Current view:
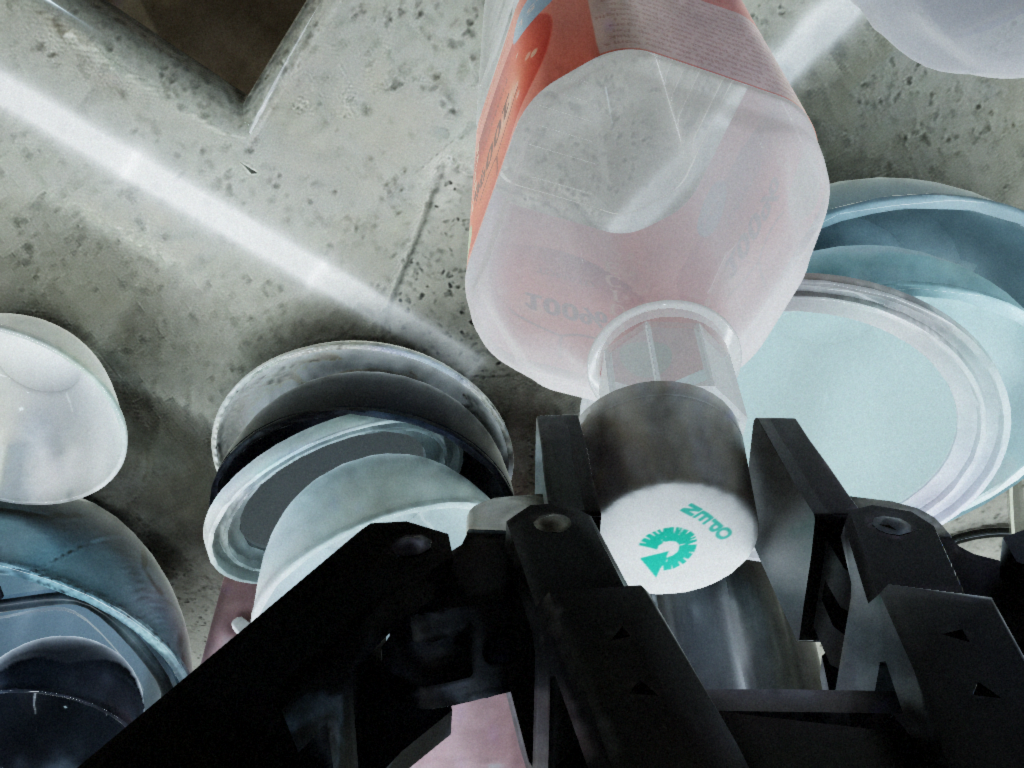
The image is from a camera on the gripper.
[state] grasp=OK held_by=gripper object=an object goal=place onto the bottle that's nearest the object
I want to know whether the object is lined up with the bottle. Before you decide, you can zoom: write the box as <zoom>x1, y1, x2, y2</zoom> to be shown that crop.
<zoom>440, 280, 810, 650</zoom>
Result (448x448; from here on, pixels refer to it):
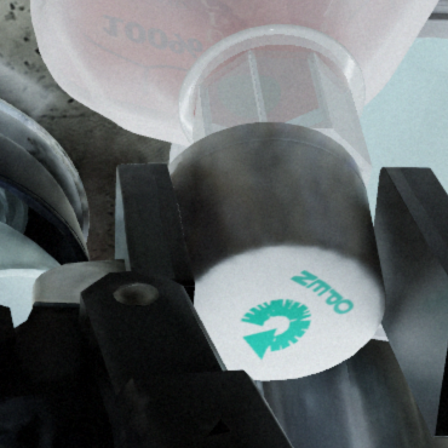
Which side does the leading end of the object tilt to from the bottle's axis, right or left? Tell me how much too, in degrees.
0 degrees
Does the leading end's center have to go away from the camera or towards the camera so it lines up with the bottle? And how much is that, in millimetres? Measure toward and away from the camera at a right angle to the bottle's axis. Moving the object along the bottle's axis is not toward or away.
Away, 3.8 mm
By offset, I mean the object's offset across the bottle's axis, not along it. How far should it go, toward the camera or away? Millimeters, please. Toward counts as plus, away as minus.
-3.8 mm
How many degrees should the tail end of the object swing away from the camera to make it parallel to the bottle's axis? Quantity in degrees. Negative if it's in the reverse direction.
0
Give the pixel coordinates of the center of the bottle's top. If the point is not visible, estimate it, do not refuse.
(285, 190)
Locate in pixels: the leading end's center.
(257, 201)
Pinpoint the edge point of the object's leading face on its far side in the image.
(270, 273)
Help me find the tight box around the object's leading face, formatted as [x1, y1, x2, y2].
[152, 119, 363, 274]
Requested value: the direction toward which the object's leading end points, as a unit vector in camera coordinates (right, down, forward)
[0.00, -0.64, 0.77]
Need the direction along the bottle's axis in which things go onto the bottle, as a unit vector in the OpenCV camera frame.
[0.00, -0.64, 0.77]
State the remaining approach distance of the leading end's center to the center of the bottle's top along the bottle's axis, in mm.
5.6 mm
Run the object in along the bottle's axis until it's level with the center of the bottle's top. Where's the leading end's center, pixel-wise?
(253, 177)
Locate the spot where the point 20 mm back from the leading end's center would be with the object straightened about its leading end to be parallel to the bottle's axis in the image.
(273, 299)
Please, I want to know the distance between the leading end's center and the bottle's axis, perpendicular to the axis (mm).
6.0 mm
